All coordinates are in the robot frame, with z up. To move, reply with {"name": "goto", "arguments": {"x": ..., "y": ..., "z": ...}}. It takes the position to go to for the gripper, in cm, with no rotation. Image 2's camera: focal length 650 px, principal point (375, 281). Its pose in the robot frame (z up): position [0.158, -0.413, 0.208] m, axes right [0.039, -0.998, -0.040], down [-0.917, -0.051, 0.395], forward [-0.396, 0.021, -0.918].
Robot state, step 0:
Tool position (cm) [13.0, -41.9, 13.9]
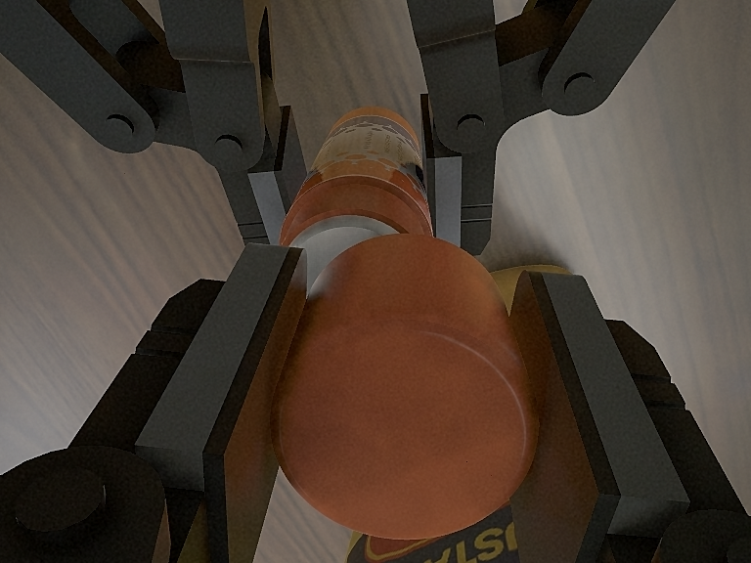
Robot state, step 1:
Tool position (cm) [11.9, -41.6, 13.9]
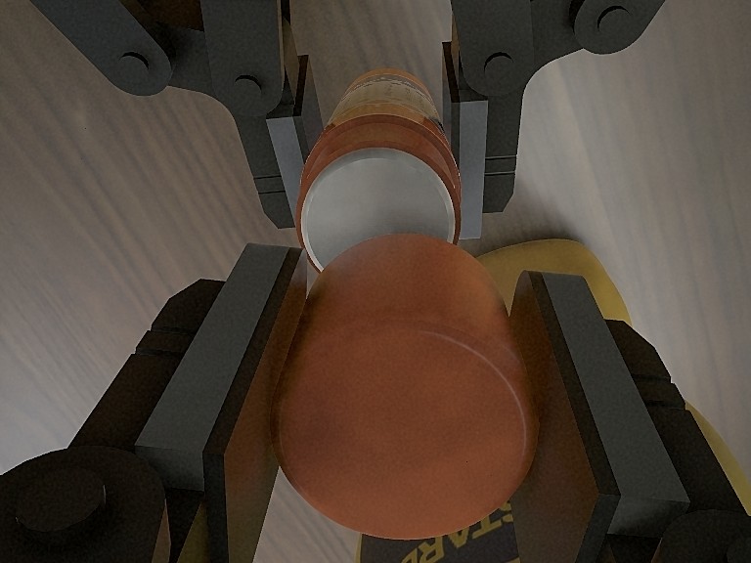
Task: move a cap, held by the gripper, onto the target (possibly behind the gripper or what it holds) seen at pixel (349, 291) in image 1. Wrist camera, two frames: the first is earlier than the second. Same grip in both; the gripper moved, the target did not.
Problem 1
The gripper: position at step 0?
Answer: [13.0, -41.9, 13.9]
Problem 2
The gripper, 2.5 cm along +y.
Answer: {"name": "goto", "arguments": {"x": 11.9, "y": -39.1, "z": 13.9}}
